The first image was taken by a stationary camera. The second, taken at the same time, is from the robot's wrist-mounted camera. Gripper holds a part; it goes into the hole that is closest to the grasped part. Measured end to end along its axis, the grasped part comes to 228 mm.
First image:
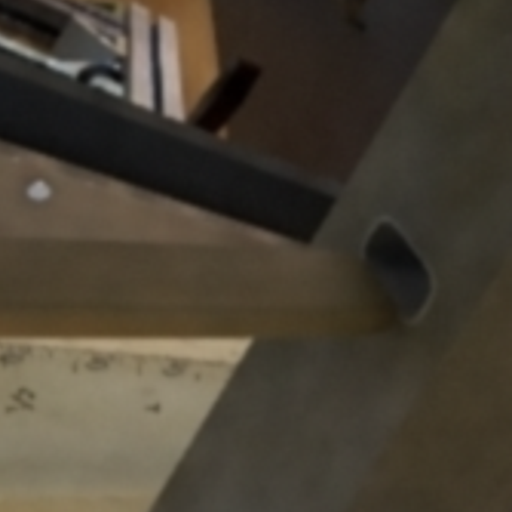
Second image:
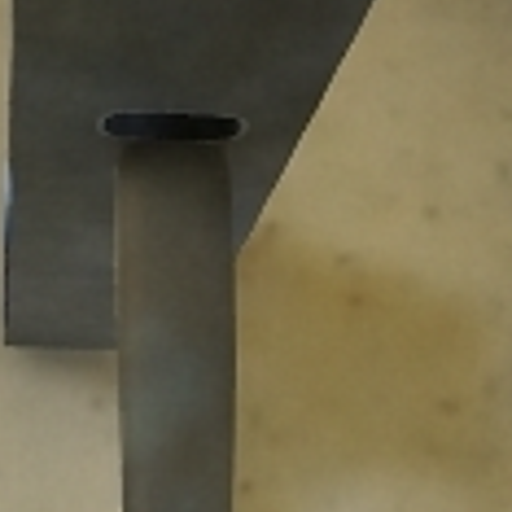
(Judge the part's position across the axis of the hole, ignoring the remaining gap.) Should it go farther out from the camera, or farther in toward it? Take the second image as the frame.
Farther in toward the camera, 4.0 mm.
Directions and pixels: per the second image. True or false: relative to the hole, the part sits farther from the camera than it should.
True
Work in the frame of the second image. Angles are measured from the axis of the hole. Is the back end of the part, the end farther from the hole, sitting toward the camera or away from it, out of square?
Away from it
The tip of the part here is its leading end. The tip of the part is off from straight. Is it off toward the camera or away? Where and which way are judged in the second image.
toward
